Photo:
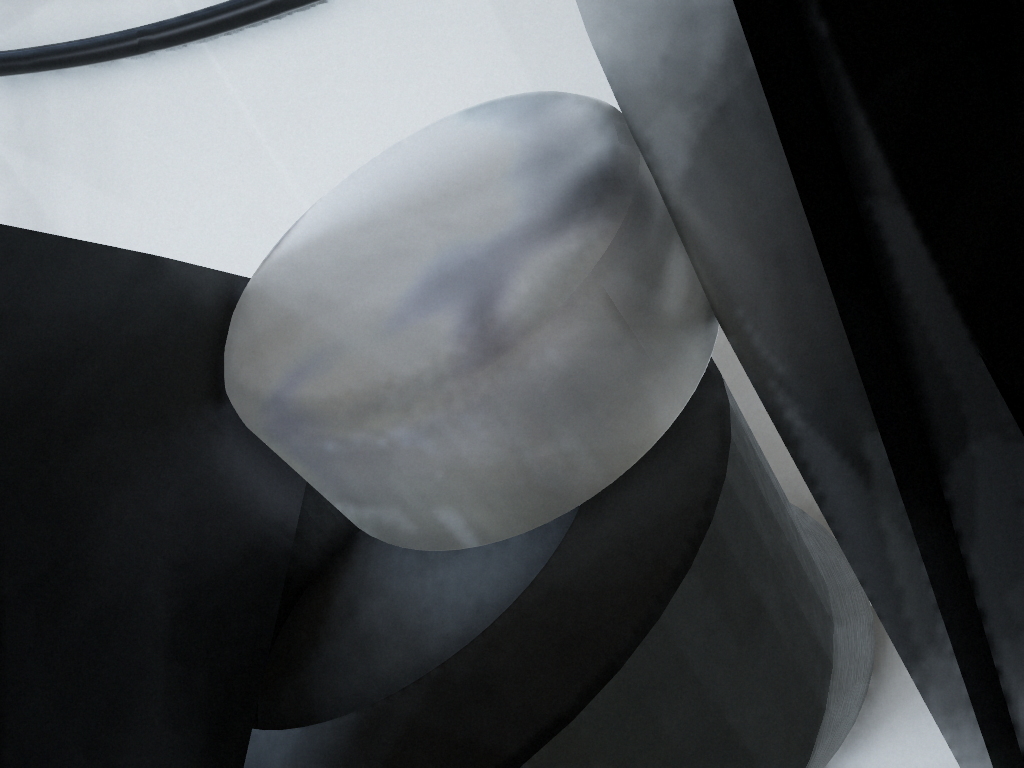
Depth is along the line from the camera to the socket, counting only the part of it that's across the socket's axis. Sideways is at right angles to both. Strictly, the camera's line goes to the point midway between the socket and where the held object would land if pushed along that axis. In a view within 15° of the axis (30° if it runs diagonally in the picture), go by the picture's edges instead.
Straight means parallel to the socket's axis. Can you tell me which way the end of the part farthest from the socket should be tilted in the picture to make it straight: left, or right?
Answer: Right
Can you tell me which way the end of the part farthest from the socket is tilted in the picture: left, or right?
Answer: Left
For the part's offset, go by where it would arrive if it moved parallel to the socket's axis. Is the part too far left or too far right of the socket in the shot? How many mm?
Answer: Right, 19.3 mm
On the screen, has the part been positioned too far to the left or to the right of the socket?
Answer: It has been positioned too far to the right.
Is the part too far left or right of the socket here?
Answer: right
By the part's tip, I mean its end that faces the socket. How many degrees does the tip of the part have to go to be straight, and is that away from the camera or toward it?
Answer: 10°, toward the camera
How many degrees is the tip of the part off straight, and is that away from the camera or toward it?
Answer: 10°, away from the camera
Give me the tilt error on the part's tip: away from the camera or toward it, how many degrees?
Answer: Away from the camera, 10°
